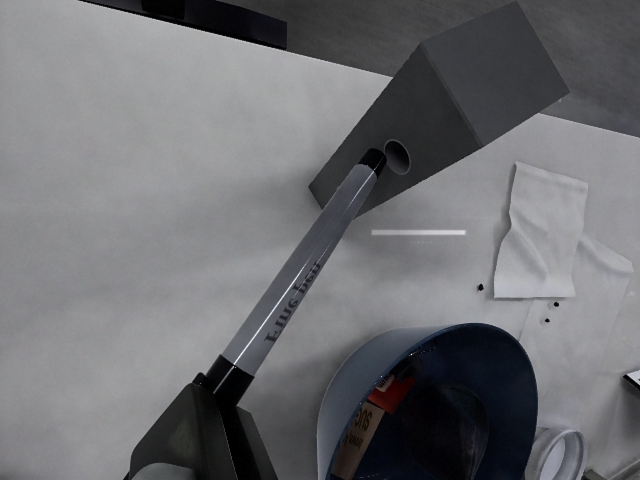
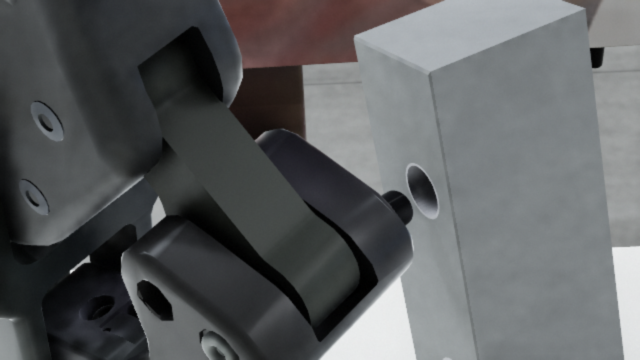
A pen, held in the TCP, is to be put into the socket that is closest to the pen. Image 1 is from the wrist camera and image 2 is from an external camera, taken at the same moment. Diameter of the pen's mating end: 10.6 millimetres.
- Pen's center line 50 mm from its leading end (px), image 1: (305, 262)
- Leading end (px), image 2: (399, 206)

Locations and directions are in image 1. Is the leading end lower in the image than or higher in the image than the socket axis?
Higher
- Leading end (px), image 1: (376, 156)
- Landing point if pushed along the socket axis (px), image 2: (415, 199)
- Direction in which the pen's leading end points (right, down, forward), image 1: [0.52, -0.78, 0.35]

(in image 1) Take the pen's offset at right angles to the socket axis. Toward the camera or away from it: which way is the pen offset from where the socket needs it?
Away

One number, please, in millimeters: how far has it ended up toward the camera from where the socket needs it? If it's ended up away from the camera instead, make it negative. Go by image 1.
-4 mm
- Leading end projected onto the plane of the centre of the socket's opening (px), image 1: (385, 151)

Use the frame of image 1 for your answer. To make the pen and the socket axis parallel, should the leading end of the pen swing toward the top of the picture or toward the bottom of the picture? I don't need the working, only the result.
Down

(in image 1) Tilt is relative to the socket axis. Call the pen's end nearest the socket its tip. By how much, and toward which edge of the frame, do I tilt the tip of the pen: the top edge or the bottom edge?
22° toward the bottom edge
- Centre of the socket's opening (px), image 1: (396, 157)

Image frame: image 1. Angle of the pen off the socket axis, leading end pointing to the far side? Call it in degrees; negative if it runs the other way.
7

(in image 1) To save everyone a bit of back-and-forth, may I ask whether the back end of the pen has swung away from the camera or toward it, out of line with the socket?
Toward
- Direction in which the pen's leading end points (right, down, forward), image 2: [0.62, -0.40, 0.67]
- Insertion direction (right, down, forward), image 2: [0.86, -0.37, 0.35]
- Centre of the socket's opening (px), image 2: (422, 191)
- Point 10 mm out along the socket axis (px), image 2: (385, 207)
